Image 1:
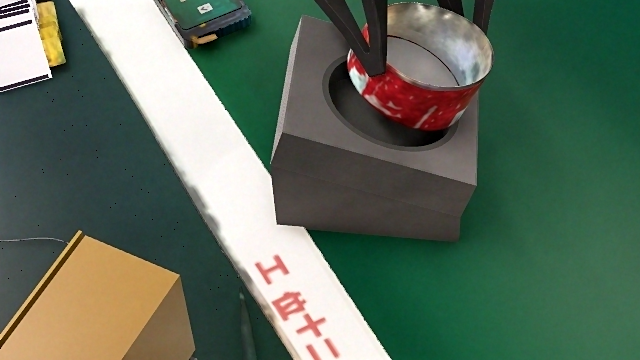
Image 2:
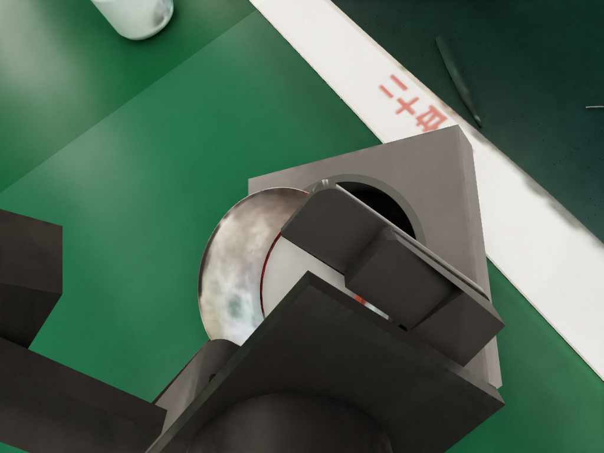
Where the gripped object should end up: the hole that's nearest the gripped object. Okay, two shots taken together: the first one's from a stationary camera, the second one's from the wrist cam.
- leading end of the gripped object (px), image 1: [405, 82]
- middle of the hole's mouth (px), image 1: [391, 100]
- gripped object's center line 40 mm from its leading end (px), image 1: [432, 40]
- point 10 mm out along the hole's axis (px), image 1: [395, 89]
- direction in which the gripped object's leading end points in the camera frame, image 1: [-0.39, 0.62, 0.68]
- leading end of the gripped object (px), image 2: [320, 285]
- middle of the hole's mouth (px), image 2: [337, 259]
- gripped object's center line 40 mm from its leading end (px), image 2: [265, 277]
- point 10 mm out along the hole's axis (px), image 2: [328, 256]
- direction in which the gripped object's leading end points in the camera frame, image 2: [0.64, 0.19, 0.75]
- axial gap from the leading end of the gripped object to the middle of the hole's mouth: 7 mm
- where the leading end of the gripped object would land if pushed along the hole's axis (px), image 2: [326, 286]
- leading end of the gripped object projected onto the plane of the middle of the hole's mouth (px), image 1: [402, 89]
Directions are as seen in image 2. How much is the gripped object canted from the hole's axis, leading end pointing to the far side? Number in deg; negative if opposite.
-7
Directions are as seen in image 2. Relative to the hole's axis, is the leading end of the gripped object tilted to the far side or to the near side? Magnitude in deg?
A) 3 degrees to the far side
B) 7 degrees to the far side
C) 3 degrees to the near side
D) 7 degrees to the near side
D
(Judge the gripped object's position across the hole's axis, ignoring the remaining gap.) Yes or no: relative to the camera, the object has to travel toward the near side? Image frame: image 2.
Yes
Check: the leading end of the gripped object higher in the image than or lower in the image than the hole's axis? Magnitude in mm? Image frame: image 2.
lower, 15 mm
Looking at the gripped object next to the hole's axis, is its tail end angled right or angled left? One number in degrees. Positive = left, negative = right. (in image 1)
-7
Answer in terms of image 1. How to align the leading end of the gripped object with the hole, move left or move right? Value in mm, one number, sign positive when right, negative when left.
-4
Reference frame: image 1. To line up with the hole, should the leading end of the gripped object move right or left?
left
